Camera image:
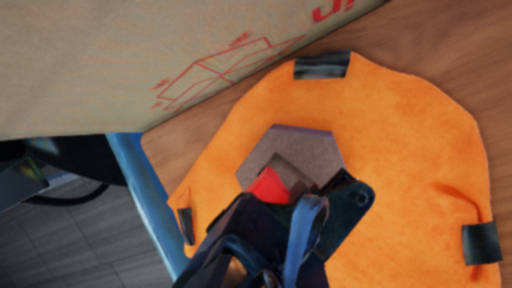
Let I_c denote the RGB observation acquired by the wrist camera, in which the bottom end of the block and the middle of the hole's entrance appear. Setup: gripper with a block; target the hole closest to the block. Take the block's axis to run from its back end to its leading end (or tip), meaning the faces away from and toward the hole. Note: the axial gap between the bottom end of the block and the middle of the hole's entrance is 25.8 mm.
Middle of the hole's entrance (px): x=292, y=185
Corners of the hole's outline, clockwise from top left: x=275, y=151, x=331, y=194, x=308, y=217, x=255, y=176
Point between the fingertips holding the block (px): x=285, y=209
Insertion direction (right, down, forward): [0.25, -0.24, 0.94]
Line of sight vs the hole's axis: 25°
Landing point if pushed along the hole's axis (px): x=288, y=189
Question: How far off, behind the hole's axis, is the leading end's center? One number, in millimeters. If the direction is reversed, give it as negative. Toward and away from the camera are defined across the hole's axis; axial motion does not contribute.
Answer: 5.1
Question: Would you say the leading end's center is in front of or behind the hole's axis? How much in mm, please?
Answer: 5.1 mm behind
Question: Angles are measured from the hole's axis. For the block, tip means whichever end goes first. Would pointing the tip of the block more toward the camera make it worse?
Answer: No
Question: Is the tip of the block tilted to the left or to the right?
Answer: The tip is tilted to the left.
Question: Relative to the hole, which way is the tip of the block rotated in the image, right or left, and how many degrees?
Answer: Left, 6 degrees
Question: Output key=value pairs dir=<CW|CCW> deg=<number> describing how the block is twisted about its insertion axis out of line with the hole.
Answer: dir=CW deg=4
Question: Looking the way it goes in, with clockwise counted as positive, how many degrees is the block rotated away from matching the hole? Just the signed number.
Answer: +4
